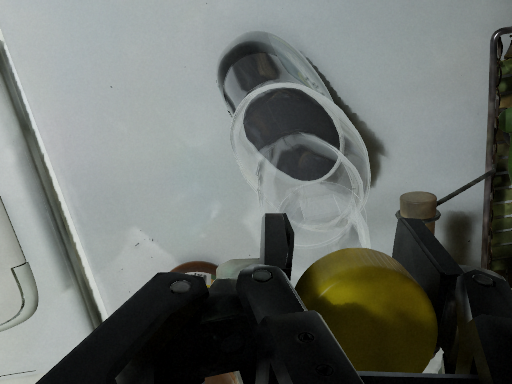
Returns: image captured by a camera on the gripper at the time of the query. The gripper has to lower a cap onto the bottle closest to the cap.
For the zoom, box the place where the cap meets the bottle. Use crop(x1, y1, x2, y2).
crop(212, 84, 512, 384)
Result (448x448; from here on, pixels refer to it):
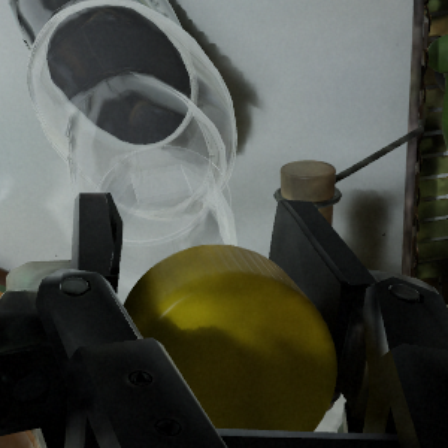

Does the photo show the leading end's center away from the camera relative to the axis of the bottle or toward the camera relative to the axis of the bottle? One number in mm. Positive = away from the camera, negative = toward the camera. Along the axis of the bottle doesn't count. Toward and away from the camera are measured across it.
0.8

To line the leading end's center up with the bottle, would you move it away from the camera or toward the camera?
toward

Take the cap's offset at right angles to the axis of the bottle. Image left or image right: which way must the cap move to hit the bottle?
Image left

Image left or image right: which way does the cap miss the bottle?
Image right

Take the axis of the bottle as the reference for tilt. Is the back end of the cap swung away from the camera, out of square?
No

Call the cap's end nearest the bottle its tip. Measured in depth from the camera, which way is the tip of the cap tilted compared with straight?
Away from the camera

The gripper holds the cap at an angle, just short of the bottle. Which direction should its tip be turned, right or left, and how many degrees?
Right, 4 degrees

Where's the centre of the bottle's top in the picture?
[173, 250]

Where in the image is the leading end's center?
[212, 337]

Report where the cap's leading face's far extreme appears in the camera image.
[242, 421]

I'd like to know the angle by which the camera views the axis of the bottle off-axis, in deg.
31°

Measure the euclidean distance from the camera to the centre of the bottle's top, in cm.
17.4 cm

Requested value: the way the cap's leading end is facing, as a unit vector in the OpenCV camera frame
[-0.03, -0.18, 0.98]

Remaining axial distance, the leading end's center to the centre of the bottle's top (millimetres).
30.9 mm

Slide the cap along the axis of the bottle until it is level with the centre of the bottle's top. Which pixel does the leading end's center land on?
[182, 251]
